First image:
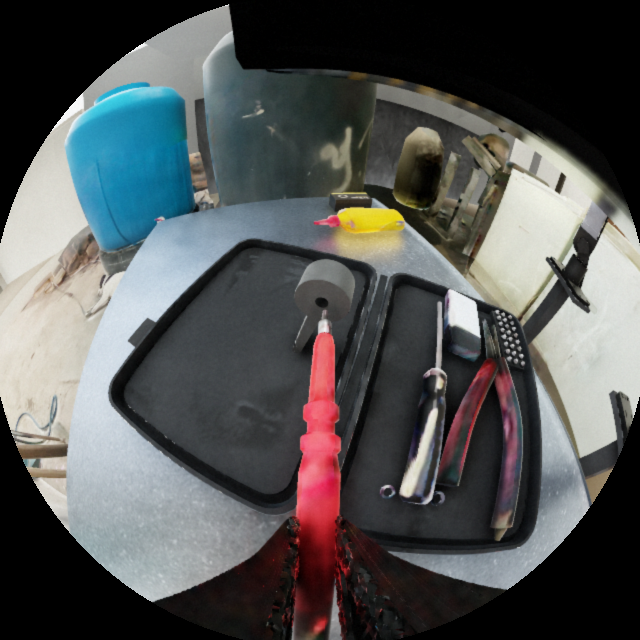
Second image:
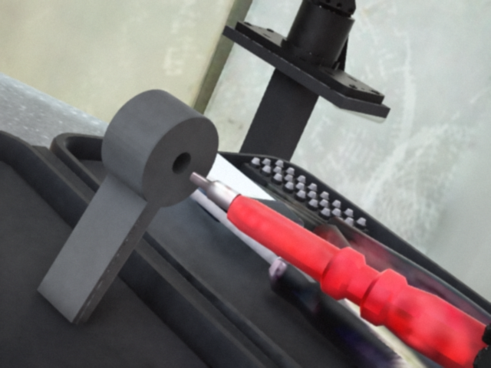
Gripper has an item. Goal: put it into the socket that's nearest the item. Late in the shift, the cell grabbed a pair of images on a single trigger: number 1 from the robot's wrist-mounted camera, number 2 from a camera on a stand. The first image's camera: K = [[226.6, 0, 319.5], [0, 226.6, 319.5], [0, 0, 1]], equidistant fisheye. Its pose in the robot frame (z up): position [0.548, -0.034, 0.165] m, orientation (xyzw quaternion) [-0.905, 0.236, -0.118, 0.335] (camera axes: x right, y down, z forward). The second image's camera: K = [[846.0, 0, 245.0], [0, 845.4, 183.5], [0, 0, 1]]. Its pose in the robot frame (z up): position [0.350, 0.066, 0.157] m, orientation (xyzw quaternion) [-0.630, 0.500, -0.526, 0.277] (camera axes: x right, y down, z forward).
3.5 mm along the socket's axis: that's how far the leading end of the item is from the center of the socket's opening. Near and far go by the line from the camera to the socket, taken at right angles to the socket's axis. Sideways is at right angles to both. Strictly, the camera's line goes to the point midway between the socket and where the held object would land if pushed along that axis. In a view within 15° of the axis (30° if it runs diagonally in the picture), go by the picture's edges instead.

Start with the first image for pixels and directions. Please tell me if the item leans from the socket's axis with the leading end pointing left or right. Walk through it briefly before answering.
Leading end at (325, 311)
50 mm back along its center line: (322, 398)
If it were straight, that would be at (299, 395)
The difference has a component of 22.9 px right
At about 2.39 px/mm, that's 22.9 / 2.39 = 9.6 mm
Its back end leans asin(9.6 / 50) = 11° that way, so its leading end points left
So: left
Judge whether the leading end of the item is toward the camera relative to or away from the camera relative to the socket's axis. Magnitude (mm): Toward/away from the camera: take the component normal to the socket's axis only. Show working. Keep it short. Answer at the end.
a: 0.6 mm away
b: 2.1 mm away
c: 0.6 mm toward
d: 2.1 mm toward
The first image: leading end at (325, 311), socket at (321, 302)
The second image: leading end at (192, 176), socket at (181, 163)
Let g be the gap along the axis, d the offset away from the first image's camera, and s the offset to the right in the first image
s ≈ 3.4 mm
In the first image it looks 4.0 mm out along the axis: 0.71 g + 0.71 d - 0.01 s = 4.0
In the second image it looks 1.3 mm across the axis (down is positive): 0.97 d - 0.23 s = 1.3
Solving: g = 3.5 mm, d = 2.1 mm
So: b
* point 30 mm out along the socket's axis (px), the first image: (307, 345)
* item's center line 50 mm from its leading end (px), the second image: (328, 257)
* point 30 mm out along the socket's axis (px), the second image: (250, 212)
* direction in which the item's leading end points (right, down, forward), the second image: [-0.80, -0.48, 0.36]
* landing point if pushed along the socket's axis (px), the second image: (184, 170)
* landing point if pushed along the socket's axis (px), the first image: (326, 307)
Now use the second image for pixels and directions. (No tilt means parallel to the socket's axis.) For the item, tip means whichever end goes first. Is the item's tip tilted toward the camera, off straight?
Yes.
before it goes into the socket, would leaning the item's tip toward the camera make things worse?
yes
